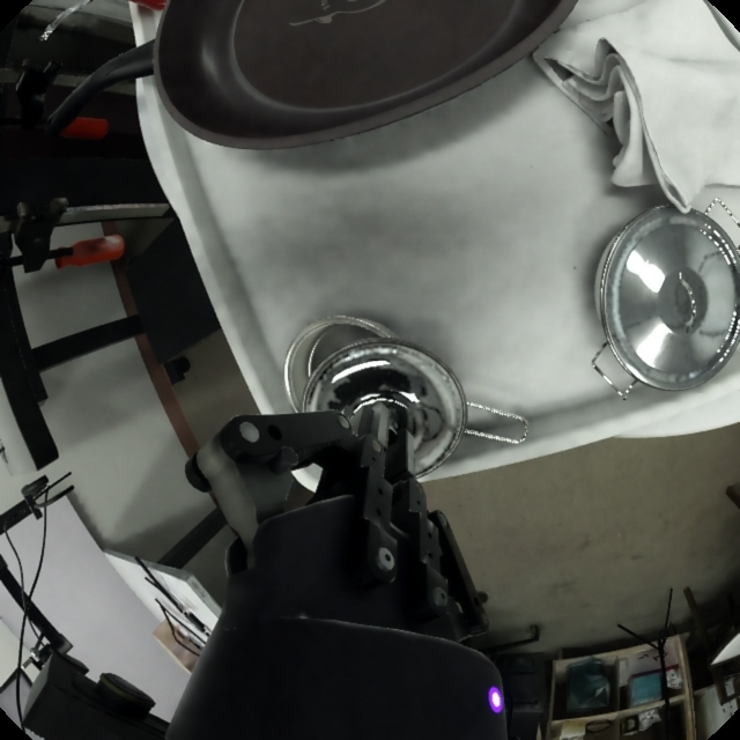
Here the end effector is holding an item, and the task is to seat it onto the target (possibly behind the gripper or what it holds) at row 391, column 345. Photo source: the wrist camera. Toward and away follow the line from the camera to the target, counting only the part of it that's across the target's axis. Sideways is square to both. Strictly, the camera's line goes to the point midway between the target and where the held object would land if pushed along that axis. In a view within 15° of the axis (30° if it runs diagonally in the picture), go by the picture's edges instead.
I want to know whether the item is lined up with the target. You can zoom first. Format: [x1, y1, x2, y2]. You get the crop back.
[190, 250, 600, 660]
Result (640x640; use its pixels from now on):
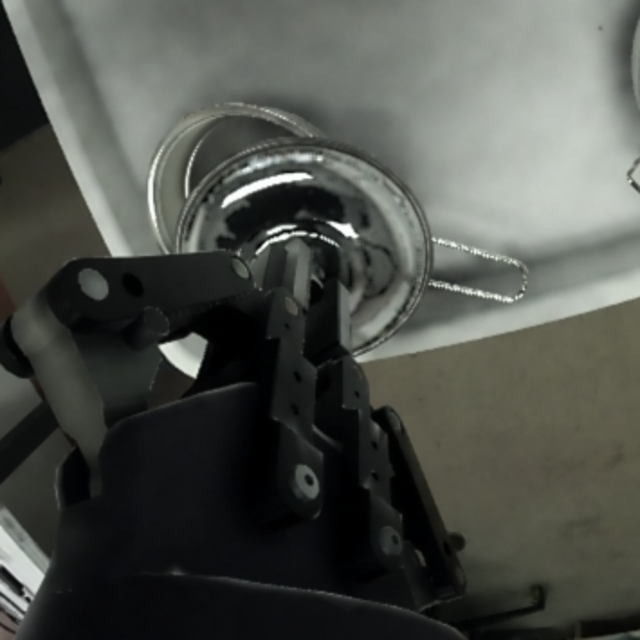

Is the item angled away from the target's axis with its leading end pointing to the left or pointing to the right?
left

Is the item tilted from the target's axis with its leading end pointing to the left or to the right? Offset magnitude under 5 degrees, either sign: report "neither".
left
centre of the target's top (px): [243, 220]
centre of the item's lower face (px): [302, 262]
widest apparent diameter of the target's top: 233 px
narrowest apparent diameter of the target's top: 195 px
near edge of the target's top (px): [314, 135]
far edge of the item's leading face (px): [231, 341]
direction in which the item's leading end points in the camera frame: [0.08, -0.37, 0.92]
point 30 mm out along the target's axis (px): [210, 250]
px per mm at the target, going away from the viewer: 2.0
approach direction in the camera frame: [0.35, -0.33, 0.88]
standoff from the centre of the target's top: 23.2 mm
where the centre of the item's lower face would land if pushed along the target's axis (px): [320, 236]
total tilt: 16 degrees
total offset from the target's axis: 33.9 mm
